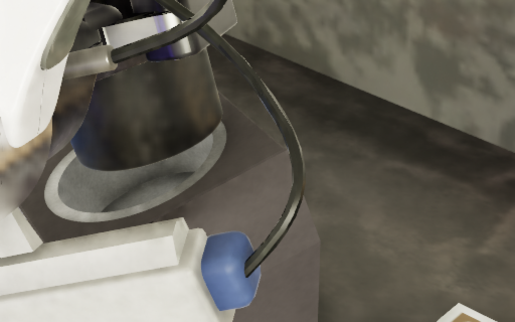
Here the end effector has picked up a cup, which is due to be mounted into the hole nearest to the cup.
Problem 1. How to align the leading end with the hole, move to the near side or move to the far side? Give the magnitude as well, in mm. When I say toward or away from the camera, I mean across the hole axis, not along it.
5.1 mm to the near side
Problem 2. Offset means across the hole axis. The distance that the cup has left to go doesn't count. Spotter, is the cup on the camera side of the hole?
No
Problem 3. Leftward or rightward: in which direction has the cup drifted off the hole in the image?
Rightward
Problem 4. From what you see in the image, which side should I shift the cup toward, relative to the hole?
The left
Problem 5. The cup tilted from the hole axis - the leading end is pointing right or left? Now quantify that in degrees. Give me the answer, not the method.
4 degrees left
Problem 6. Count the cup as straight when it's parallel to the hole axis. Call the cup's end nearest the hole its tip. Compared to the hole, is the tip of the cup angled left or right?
Left.
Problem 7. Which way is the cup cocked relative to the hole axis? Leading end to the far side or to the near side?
Near side
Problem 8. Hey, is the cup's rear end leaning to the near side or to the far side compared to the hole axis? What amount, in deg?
8 degrees to the far side
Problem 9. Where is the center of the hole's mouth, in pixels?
[134, 162]
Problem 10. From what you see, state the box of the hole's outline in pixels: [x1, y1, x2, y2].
[57, 116, 212, 212]
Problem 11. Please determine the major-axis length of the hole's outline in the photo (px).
165
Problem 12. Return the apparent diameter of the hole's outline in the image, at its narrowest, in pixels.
77
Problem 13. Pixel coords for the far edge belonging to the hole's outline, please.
[120, 128]
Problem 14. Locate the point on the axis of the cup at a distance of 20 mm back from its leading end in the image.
[138, 98]
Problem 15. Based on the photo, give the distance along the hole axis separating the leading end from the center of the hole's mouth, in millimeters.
5.2
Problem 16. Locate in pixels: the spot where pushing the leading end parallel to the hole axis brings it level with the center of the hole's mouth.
[155, 147]
